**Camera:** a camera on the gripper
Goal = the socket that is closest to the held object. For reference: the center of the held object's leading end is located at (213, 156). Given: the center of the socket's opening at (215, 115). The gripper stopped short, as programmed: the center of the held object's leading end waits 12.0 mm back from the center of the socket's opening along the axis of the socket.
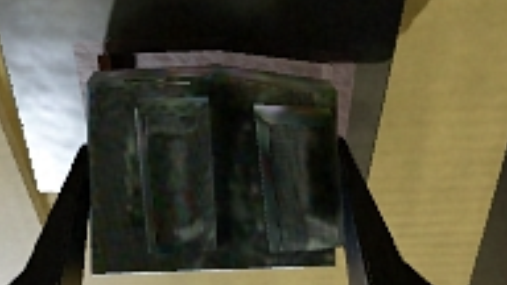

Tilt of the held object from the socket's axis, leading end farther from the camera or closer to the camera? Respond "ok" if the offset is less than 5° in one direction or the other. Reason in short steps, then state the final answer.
If it were straight, the held object would be seen about 54° from end-on
It's seen about 23° from end-on
Its tail end leans 54 - 23 = 31° closer to the camera, so its leading end points farther from the camera
=> Farther
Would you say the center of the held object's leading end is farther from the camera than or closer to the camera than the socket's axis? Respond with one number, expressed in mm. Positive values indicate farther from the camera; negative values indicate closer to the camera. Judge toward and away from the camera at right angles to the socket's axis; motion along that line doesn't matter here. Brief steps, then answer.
Leading end at (213, 156), socket at (215, 115)
Gap along the axis ≈ 12.0 mm
Pushed straight in, it lands at (214, 114)
Its miss has a component of 0.9 px closer to the camera
Scale that way ≈ 2.73 px/mm
Offset = 0.9 / 2.73 = 0.3 mm
=> -0.3
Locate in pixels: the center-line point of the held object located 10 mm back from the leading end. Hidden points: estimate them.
(213, 175)
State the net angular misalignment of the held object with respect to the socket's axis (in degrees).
31
